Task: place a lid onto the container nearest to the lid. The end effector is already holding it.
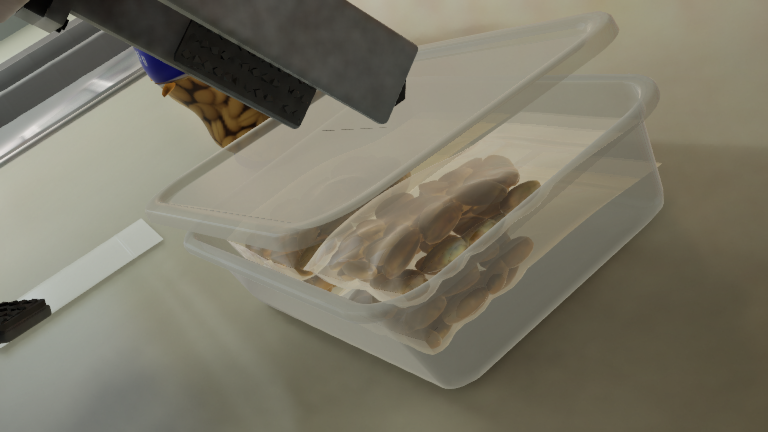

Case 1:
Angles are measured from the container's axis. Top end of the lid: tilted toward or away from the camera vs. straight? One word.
away
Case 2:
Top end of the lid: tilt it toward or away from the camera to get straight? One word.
toward
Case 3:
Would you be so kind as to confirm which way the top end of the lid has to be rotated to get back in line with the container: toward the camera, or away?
Toward
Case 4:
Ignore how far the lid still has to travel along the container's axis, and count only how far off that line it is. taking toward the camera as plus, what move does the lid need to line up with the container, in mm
+2.1 mm
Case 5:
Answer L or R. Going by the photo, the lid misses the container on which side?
L
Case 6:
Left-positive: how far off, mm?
4.3 mm
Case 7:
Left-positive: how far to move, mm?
-4.3 mm
